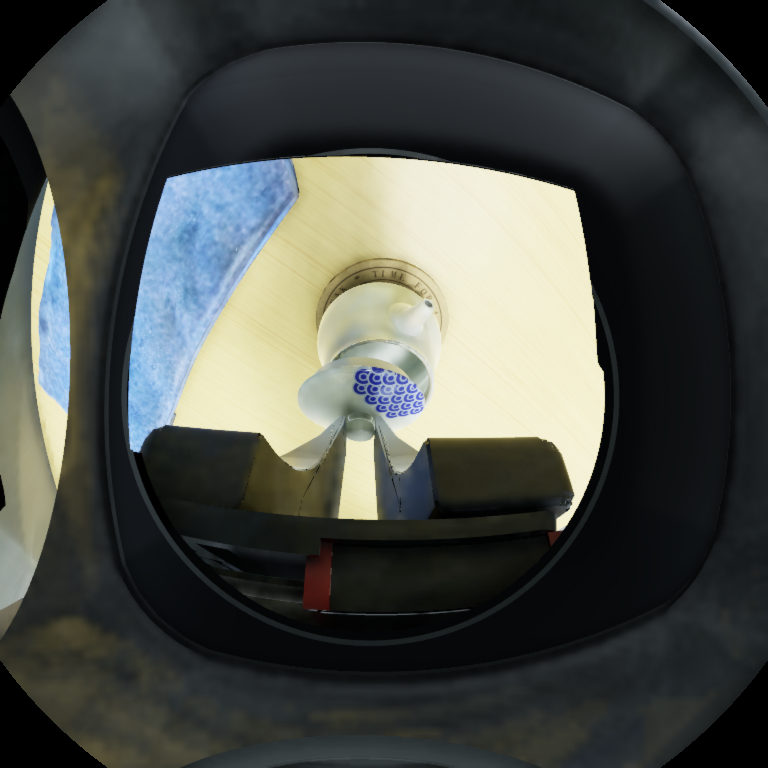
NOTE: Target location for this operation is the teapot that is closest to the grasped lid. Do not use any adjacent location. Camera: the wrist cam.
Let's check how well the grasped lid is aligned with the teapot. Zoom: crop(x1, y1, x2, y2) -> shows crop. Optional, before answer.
crop(220, 230, 480, 490)
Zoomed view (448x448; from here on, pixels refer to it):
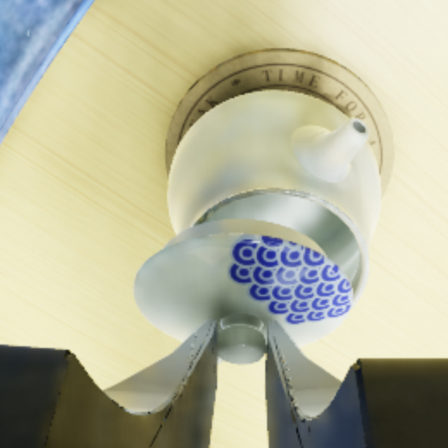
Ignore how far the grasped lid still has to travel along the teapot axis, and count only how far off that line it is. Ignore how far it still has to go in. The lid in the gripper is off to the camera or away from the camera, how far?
To the camera, 9.3 mm.
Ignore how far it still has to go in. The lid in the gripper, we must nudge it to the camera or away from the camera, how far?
Away from the camera, 9.3 mm.
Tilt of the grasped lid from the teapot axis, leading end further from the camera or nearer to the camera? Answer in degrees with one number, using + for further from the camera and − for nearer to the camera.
-18.4
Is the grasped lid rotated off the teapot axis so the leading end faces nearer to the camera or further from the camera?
nearer
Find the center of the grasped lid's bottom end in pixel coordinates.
[244, 271]
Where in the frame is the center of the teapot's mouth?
[274, 273]
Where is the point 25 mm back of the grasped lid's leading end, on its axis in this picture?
[240, 346]
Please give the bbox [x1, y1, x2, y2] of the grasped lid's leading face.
[158, 215, 329, 314]
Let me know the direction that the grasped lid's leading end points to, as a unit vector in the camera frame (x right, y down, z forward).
[0.00, -0.82, 0.58]
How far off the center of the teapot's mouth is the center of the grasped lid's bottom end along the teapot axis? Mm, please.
11.8 mm
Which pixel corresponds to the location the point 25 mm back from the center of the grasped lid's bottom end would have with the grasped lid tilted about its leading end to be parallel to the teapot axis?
[240, 328]
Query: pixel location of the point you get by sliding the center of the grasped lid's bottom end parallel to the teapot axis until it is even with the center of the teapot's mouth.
[245, 248]
